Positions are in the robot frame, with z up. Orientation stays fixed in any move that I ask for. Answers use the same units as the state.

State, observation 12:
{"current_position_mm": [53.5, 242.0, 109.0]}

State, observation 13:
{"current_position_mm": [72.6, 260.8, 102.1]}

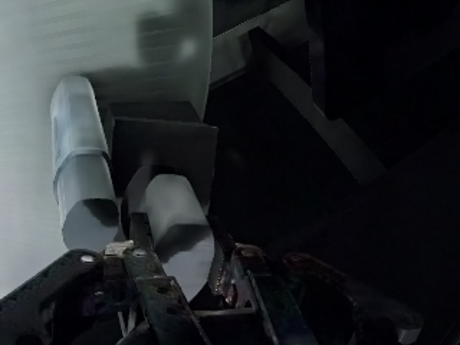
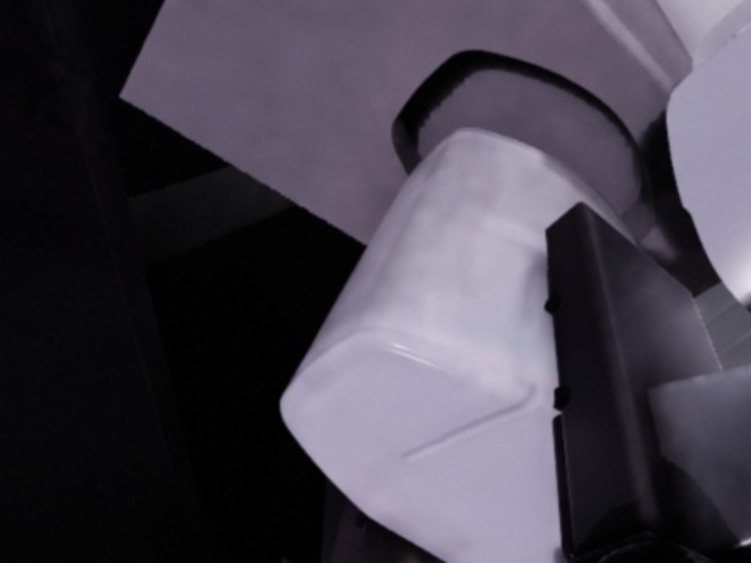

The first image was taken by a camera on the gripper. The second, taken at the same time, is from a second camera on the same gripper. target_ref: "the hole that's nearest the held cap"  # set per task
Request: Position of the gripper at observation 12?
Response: [53.5, 242.0, 109.0]
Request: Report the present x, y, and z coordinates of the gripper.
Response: [72.6, 260.8, 102.1]
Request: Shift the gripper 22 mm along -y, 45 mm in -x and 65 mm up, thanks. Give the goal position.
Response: [27.6, 238.8, 167.1]
